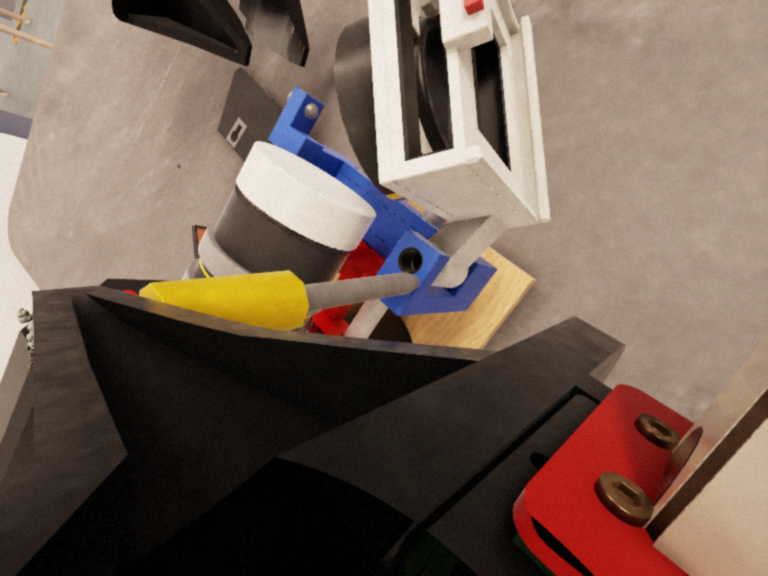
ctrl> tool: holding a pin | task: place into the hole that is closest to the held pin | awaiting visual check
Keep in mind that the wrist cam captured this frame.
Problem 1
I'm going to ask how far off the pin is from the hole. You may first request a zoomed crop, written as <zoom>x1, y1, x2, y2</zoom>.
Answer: <zoom>360, 230, 480, 350</zoom>
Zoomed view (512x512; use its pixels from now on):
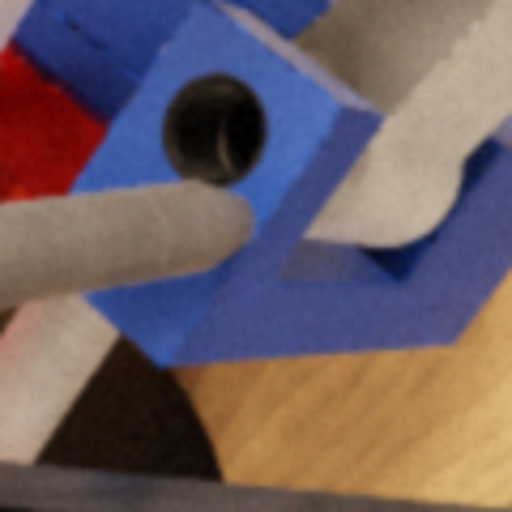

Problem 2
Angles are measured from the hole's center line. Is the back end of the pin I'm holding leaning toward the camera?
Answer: No.

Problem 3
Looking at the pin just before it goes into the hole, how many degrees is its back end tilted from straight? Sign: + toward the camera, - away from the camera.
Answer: -11°

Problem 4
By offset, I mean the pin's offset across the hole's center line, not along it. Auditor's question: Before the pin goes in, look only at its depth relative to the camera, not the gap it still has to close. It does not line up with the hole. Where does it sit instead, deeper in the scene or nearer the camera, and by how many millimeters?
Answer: Nearer the camera, 3.5 mm

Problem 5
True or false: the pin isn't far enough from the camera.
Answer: True

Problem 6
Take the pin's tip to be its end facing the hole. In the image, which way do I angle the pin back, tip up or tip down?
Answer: Tip down

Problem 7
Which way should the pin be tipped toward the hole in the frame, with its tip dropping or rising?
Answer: dropping

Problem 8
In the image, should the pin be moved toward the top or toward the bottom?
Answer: Top

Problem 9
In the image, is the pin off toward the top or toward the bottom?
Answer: Bottom
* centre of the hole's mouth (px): (214, 131)
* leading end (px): (235, 219)
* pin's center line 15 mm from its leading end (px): (110, 239)
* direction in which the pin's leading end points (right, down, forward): [0.66, -0.10, 0.75]
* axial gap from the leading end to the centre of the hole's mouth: 1.5 mm
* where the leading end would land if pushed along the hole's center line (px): (243, 220)
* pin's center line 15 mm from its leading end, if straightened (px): (144, 213)
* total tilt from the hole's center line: 13°
